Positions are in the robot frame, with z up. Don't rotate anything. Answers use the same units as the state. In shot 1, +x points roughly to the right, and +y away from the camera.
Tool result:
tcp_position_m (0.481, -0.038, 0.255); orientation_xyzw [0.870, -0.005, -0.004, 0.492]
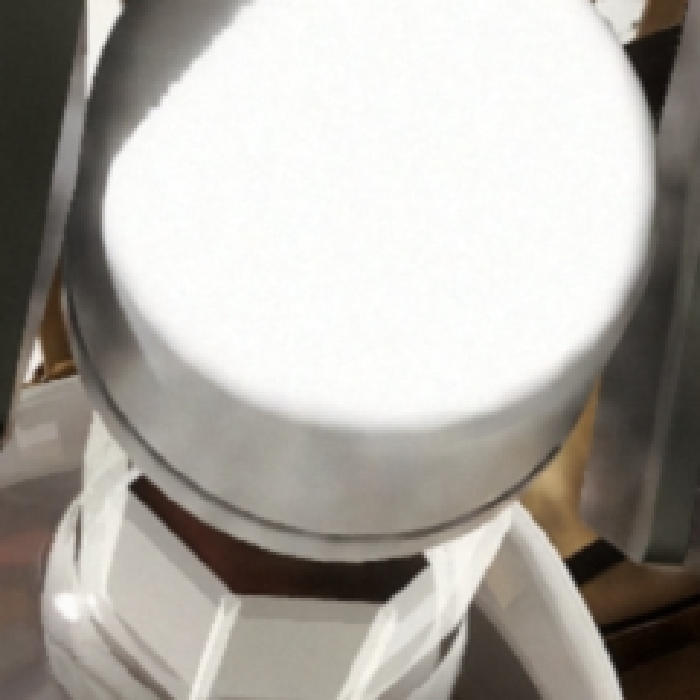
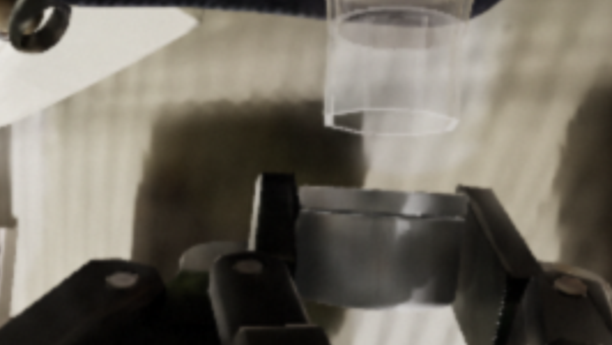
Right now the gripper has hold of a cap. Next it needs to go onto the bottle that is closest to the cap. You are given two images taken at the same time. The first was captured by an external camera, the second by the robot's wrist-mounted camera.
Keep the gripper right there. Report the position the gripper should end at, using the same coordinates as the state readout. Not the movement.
(0.481, -0.038, 0.255)
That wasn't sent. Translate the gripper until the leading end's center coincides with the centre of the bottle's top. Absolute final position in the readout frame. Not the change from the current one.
(0.482, -0.040, 0.242)
